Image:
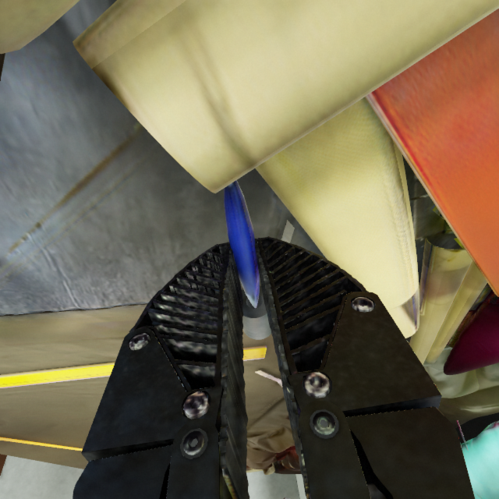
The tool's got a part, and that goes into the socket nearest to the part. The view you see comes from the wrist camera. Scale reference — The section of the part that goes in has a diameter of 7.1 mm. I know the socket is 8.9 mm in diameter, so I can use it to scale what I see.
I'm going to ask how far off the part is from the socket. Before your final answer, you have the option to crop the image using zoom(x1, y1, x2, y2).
zoom(210, 250, 310, 350)
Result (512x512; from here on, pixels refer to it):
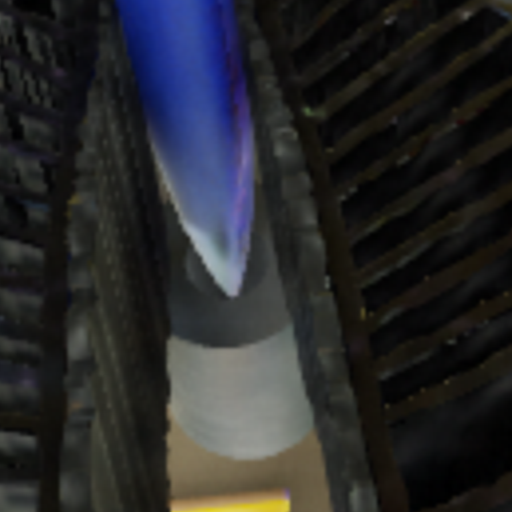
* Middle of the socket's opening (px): (227, 260)
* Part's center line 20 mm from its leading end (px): (213, 192)
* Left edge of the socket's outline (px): (185, 267)
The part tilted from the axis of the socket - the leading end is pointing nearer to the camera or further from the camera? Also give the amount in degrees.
Further, 1°
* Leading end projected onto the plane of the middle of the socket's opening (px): (235, 309)
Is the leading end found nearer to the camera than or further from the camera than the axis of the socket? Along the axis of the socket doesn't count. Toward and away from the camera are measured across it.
Nearer
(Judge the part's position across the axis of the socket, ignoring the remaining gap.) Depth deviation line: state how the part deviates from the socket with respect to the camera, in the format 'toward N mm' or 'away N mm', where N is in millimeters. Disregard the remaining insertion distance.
toward 5.8 mm
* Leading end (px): (232, 291)
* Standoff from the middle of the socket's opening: 4.2 mm
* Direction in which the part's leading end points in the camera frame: [0.10, 0.60, 0.79]
